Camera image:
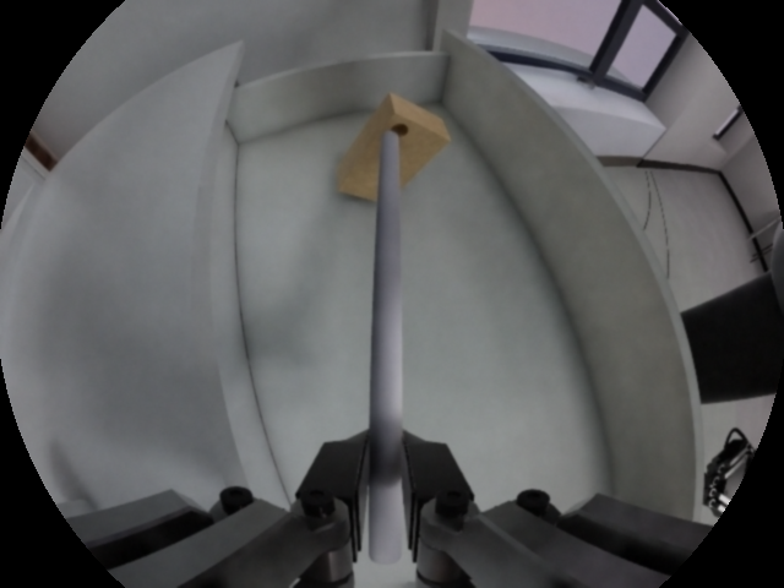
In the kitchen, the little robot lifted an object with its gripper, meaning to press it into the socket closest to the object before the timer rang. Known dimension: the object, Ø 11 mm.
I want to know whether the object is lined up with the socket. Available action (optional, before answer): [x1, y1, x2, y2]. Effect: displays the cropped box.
[310, 70, 440, 200]
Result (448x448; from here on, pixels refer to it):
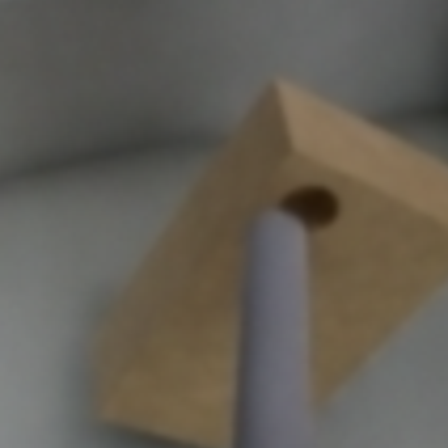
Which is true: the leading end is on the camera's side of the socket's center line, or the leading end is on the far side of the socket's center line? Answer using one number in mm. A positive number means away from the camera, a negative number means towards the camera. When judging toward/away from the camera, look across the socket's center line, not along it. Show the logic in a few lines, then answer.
Leading end at [275, 229], socket at [308, 209]
Gap along the axis ≈ 11.2 mm
Pushed straight in, it lands at [268, 196]
Its miss has a component of 20.8 px towards the camera
Scale that way ≈ 3.79 px/mm
Offset = 20.8 / 3.79 = 5.5 mm
Final answer: -5.5
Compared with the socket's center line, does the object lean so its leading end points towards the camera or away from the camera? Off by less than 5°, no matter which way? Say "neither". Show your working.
If it were straight, the object would be seen about 39° from end-on
It's seen about 31° from end-on
Its rear end leans 39 - 31 = 8° towards the camera, so its leading end points away from the camera
Final answer: away
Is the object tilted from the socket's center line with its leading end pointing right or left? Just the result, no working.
right
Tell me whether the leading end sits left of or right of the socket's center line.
left
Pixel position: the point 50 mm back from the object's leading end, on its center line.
[272, 394]
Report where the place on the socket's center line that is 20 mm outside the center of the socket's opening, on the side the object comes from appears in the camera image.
[323, 271]
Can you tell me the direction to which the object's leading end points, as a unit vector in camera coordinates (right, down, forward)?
[0.00, -0.90, 0.44]
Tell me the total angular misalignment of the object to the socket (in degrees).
11°
